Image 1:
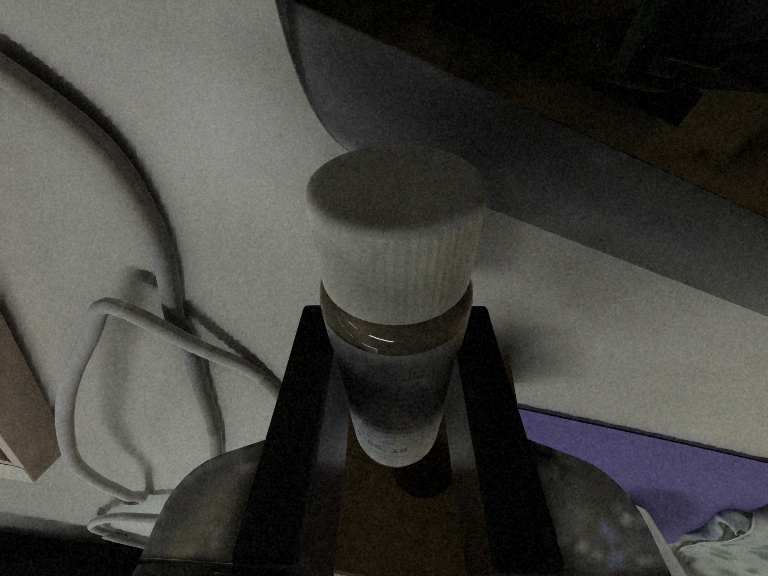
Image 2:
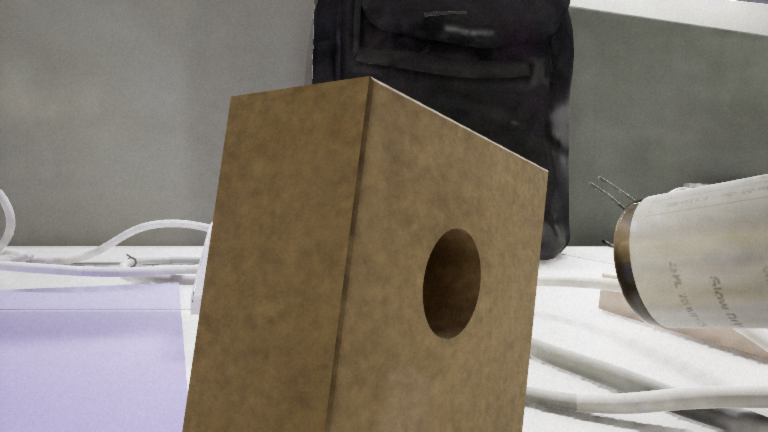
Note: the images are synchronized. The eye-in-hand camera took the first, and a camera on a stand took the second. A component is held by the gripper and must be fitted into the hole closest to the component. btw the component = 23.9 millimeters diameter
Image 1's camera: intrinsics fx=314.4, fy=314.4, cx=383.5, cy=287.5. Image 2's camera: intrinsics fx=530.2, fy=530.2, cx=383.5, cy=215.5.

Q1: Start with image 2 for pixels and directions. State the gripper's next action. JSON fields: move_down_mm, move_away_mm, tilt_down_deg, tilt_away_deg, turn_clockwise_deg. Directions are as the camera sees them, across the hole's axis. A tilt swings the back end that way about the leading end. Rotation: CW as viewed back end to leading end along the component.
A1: {"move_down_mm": 9.0, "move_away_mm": -0.2, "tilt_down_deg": 10, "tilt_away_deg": 15, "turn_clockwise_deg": 0}
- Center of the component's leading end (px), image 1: (396, 424)
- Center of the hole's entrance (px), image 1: (423, 460)
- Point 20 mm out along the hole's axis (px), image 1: (413, 432)
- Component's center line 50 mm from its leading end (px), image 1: (395, 323)
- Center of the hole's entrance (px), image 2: (454, 283)
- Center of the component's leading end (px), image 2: (643, 262)
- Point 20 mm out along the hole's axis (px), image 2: (537, 296)
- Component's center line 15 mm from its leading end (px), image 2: (733, 254)
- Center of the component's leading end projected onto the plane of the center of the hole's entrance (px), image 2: (458, 244)
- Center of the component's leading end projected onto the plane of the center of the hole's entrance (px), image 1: (420, 486)

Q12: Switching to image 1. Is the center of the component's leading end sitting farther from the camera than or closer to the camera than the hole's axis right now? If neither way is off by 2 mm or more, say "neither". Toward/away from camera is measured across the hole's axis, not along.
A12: Closer
